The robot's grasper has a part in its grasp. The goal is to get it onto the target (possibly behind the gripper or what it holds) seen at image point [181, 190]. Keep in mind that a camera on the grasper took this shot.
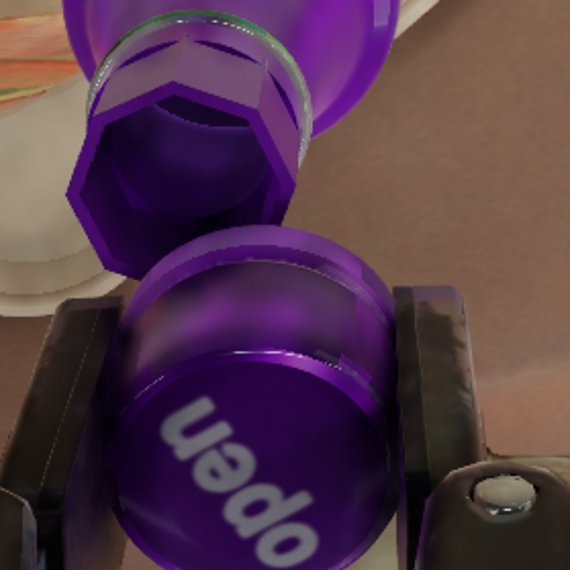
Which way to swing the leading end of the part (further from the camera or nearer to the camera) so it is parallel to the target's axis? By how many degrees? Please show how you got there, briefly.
If it were straight, the part would be seen about 32° from end-on
It's seen about 37° from end-on
Its rear end leans 37 - 32 = 5° further from the camera, so its leading end points nearer to the camera
So: 5° further
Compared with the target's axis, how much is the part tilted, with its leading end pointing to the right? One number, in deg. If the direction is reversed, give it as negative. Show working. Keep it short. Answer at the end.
Leading end at (263, 352)
10 mm back along its center line: (257, 421)
If it were straight, that would be at (255, 411)
The difference has a component of 3.2 px to the right
At about 10.56 px/mm, that's 3.2 / 10.56 = 0.3 mm
Its rear end leans asin(0.3 / 10) = 2° that way, so its leading end points to the left
So: -2
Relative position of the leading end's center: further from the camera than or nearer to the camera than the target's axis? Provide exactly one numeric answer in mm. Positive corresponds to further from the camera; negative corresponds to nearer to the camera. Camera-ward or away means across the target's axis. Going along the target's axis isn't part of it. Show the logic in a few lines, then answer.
Leading end at (263, 352), target at (181, 190)
Gap along the axis ≈ 8.2 mm
Pushed straight on, it lands at (268, 308)
Its miss has a component of 101.4 px further from the camera
Scale that way ≈ 8.82 px/mm
Offset = 101.4 / 8.82 = 11.5 mm
So: 11.5
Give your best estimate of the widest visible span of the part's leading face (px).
291
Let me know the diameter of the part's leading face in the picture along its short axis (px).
248
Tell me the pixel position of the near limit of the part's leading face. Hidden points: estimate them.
(288, 226)
